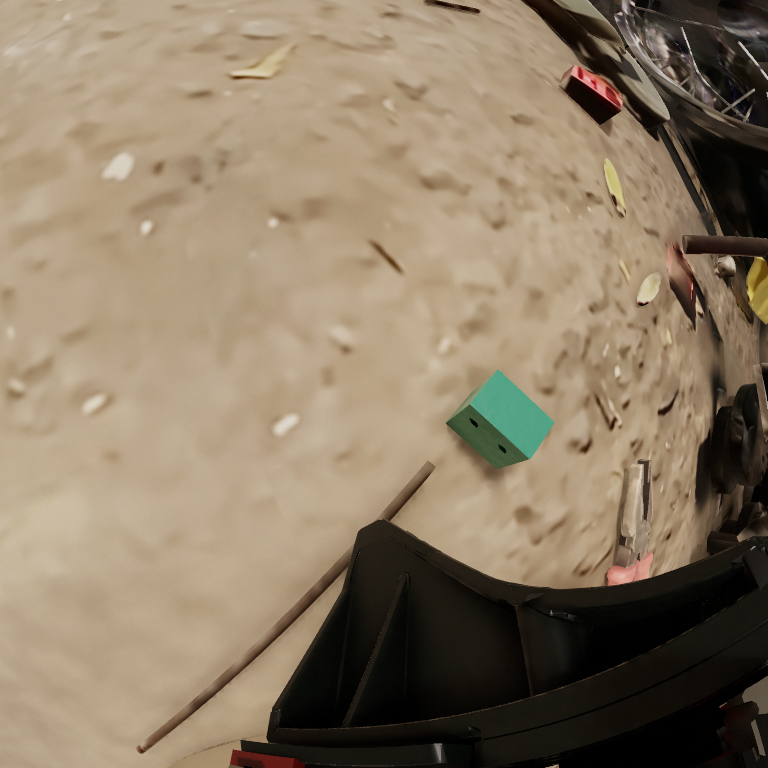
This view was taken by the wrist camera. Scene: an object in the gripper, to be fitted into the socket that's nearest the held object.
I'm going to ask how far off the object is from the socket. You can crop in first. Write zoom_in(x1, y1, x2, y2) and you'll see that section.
zoom_in(330, 360, 510, 540)
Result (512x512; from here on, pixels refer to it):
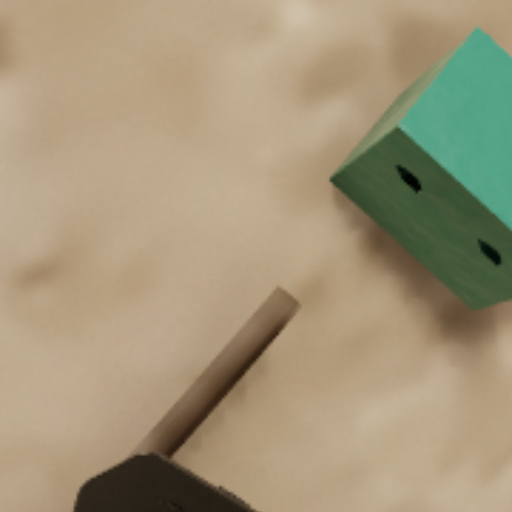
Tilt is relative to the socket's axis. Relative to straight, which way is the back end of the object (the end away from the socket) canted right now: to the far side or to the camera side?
Far side
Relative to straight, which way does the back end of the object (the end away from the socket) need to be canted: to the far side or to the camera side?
Camera side
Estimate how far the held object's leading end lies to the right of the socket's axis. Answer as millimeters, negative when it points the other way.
-1.7
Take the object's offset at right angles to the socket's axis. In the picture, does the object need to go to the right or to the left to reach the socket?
It needs to go to the right.
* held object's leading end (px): x=292, y=298
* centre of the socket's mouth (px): x=408, y=177
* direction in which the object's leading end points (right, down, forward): [0.66, -0.70, 0.25]
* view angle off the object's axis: 80°
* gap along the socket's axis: 23.6 mm
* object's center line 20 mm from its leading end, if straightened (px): x=192, y=414
